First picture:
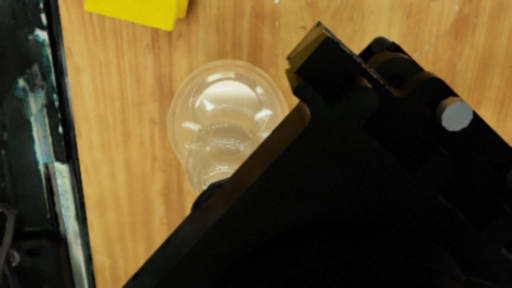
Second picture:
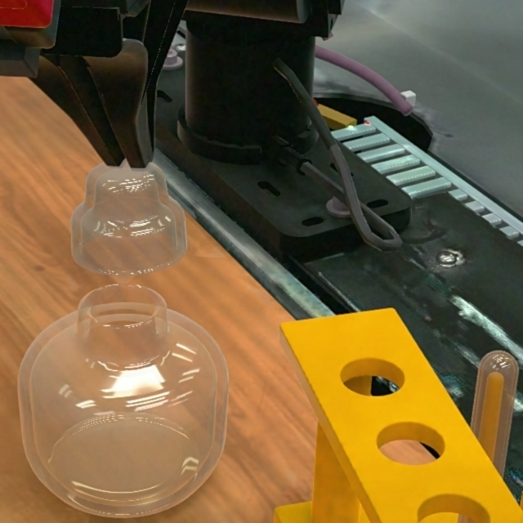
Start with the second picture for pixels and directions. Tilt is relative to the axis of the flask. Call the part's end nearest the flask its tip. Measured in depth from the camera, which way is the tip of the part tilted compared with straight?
Toward the camera

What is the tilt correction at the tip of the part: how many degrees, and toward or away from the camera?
6° away from the camera

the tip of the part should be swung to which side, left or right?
left

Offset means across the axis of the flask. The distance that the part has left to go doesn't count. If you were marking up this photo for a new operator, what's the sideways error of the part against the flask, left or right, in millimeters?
Right, 3 mm

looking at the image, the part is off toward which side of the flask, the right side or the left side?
the right side
